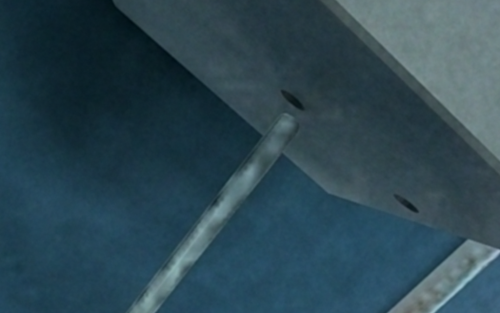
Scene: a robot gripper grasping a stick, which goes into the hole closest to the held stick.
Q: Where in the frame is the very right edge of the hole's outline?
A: (304, 110)
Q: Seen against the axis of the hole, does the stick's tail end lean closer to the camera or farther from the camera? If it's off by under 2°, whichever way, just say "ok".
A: ok
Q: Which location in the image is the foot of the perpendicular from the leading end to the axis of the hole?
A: (281, 113)
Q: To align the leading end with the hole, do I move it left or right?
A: left
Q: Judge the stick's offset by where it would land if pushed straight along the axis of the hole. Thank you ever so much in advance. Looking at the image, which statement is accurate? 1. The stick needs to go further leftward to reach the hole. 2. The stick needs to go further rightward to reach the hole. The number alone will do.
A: 1
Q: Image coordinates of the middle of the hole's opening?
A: (292, 100)
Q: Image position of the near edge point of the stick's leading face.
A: (294, 116)
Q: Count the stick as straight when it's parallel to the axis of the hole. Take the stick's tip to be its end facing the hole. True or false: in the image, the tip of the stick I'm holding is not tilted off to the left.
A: False
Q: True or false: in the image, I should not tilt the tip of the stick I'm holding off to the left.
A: True
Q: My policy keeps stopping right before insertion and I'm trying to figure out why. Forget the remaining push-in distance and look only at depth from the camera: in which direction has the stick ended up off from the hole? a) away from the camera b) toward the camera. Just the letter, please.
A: b
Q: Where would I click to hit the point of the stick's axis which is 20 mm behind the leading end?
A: (219, 211)
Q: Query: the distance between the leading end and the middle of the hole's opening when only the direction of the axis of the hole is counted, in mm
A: 2.8
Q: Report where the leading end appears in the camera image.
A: (292, 118)
